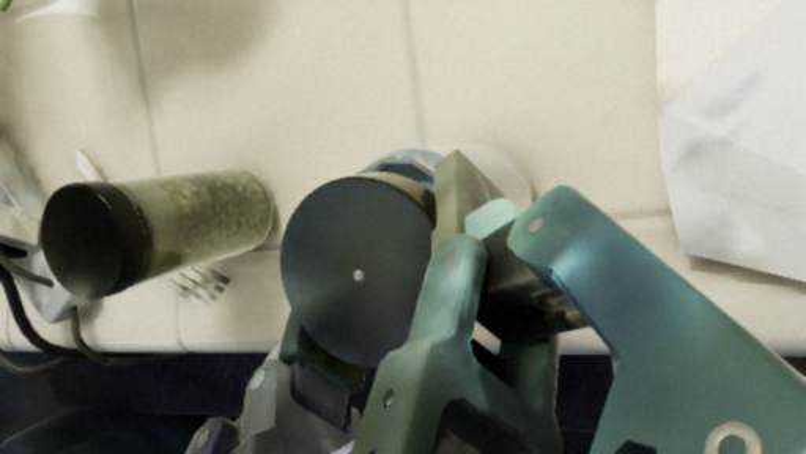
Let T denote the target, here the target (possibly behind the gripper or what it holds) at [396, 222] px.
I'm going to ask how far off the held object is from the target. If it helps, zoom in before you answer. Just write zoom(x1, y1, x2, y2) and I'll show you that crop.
zoom(270, 60, 660, 450)
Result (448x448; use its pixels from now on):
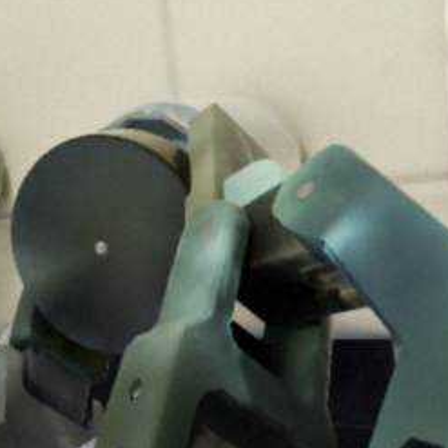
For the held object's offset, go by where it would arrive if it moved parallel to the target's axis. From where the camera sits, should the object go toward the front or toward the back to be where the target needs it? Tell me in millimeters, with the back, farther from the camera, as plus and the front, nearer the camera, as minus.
+7 mm
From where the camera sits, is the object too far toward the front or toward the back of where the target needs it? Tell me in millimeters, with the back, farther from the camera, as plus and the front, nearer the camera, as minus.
-7 mm
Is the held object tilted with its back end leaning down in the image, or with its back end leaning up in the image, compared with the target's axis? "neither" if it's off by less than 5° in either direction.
neither
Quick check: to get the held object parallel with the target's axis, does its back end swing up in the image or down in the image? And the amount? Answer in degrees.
up, 2°
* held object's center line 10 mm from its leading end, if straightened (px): x=107, y=243
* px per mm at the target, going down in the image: 4.0
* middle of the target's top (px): x=144, y=187
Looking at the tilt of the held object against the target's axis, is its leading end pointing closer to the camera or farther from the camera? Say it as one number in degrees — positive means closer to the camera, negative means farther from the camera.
+1
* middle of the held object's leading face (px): x=130, y=234
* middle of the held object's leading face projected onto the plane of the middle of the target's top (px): x=181, y=211
